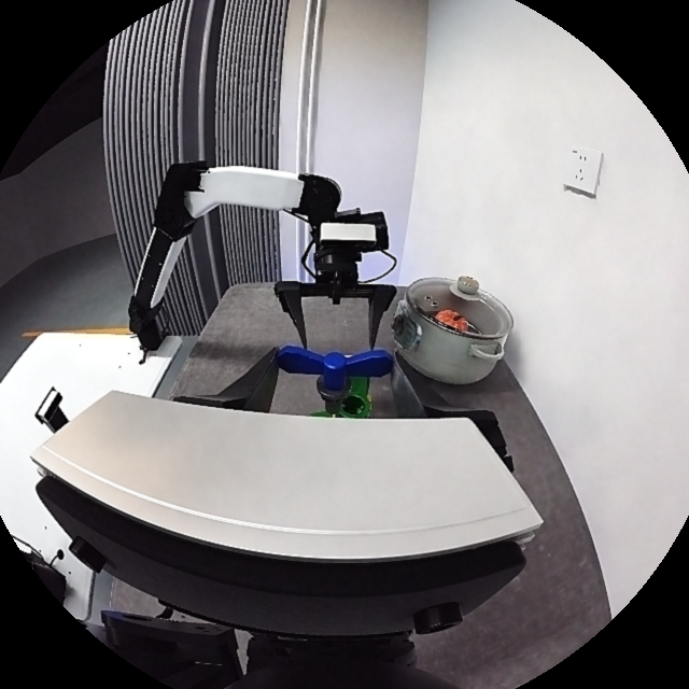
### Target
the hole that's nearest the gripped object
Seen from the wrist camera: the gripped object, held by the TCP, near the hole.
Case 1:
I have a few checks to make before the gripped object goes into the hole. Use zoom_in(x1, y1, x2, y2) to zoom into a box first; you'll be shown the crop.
zoom_in(290, 360, 410, 480)
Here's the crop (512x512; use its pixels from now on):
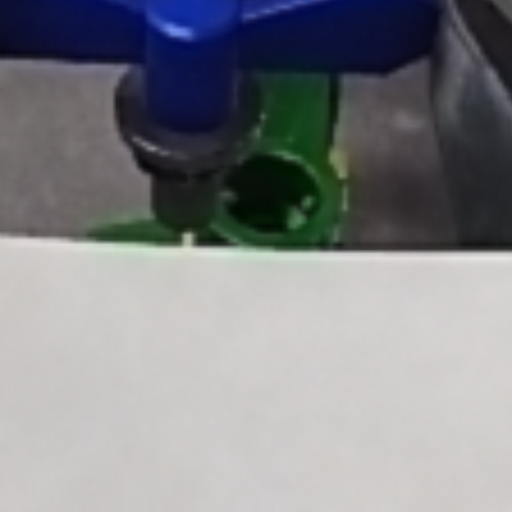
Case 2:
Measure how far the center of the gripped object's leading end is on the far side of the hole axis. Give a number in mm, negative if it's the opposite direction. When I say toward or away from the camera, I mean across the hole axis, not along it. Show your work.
Bottom at (184, 210), hole at (270, 190)
Gap along the axis ≈ 15.6 mm
Pushed straight in, it lands at (182, 259)
Its miss has a component of 76.9 px toward the camera
Scale that way ≈ 4.07 px/mm
Offset = 76.9 / 4.07 = 18.9 mm
Final answer: -18.9
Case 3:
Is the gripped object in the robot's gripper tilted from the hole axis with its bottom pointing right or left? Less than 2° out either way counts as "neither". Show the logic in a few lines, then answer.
Bottom at (184, 210)
30 mm back along its center line: (189, 100)
If it were straight, that would be at (189, 97)
The difference has a component of 0.1 px right
At about 6.25 px/mm, that's 0.1 / 6.25 = 0.0 mm
Its top leans asin(0.0 / 30) = 0° that way
Final answer: neither
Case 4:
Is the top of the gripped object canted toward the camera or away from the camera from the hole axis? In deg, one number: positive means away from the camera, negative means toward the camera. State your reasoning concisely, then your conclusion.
Bottom at (184, 210)
30 mm back along its center line: (189, 100)
If it were straight, that would be at (189, 97)
The difference has a component of 2.6 px toward the camera
At about 4.58 px/mm, that's 2.6 / 4.58 = 0.6 mm
Its top leans asin(0.6 / 30) = 1° that way, so its bottom points away from the camera
Final answer: -1
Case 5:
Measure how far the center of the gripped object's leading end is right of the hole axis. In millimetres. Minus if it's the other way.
-15.8
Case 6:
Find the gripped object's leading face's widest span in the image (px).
67 px
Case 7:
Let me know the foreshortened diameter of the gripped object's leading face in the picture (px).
53 px
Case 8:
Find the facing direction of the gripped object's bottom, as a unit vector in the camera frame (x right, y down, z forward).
[-0.06, 0.76, 0.64]
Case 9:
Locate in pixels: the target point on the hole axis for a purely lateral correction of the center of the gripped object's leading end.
(277, 139)
